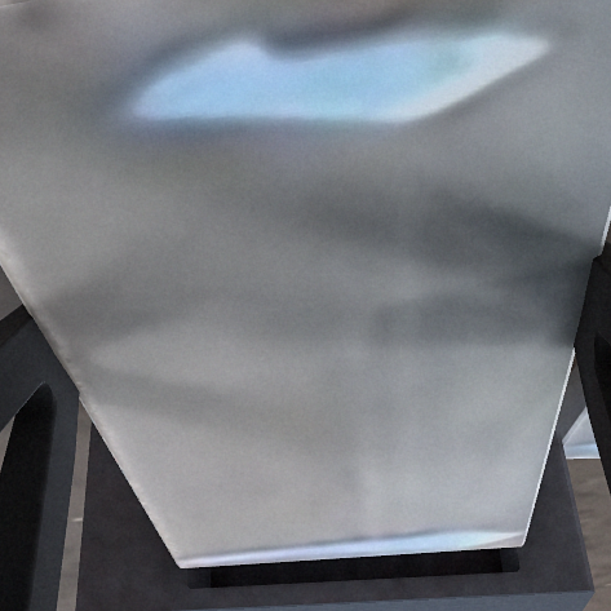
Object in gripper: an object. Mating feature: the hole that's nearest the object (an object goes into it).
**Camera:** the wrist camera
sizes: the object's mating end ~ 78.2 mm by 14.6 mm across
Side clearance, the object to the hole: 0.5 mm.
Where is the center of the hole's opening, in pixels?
(347, 548)

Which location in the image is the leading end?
(343, 529)

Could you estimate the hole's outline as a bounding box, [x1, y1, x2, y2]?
[186, 506, 520, 589]

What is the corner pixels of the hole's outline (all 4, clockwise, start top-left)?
(188, 526), (509, 506), (520, 571), (186, 589)

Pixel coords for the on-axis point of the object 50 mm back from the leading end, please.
(324, 427)

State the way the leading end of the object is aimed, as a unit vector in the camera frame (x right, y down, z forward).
[0.17, 0.58, 0.80]

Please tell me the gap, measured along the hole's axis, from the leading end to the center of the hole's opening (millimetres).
13.2 mm

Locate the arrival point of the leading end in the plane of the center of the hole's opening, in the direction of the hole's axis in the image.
(346, 546)

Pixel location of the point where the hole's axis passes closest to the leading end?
(343, 531)

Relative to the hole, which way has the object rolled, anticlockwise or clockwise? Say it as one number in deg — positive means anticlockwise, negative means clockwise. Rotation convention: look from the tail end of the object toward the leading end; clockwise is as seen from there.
0

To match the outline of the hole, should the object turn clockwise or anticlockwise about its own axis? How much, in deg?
0 degrees

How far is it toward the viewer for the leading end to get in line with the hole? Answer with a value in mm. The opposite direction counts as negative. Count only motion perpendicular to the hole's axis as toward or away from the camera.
0.5

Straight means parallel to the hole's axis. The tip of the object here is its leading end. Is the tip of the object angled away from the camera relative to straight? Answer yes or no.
no

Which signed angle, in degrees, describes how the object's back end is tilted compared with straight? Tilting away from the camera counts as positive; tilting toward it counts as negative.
+4°
